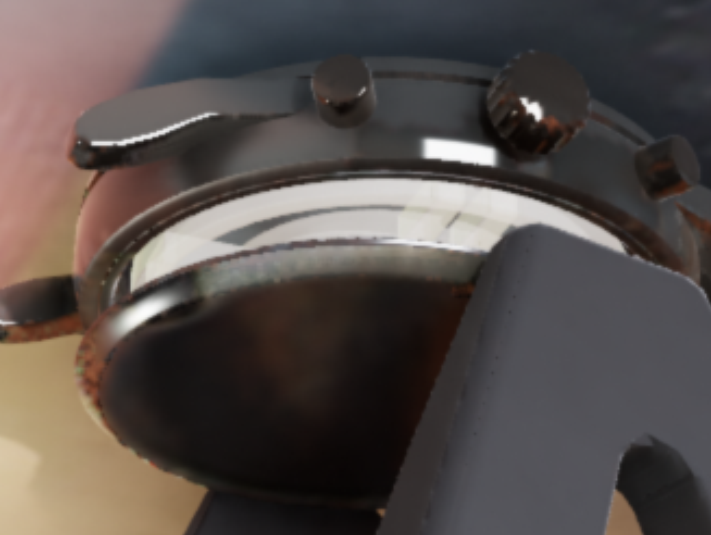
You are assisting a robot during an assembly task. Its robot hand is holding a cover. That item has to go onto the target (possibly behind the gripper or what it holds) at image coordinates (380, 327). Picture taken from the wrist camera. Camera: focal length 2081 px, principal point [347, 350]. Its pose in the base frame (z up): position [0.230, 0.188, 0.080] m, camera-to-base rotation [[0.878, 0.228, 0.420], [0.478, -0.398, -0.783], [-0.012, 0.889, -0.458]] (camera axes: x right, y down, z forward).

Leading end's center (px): [362, 373]
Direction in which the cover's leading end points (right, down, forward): [0.00, -0.89, 0.46]
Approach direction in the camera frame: [0.01, -0.89, 0.46]
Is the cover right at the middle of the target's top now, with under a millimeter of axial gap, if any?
No
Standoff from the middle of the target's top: 5.5 mm
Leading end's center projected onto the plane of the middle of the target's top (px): [363, 302]
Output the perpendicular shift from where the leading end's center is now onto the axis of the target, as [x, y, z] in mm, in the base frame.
[2.8, -2.7, 0.0]
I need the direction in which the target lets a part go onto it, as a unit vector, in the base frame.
[0.00, 0.00, -1.00]
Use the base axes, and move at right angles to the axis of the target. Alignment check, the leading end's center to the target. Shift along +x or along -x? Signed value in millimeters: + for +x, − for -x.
2.8
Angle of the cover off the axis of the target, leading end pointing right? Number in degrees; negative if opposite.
-1
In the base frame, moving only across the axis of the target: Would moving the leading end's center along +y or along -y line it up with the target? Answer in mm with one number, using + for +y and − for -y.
-2.7
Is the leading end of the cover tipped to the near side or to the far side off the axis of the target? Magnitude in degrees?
0°
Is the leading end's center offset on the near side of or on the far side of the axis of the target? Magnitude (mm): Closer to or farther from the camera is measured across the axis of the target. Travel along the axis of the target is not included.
3.7 mm to the near side
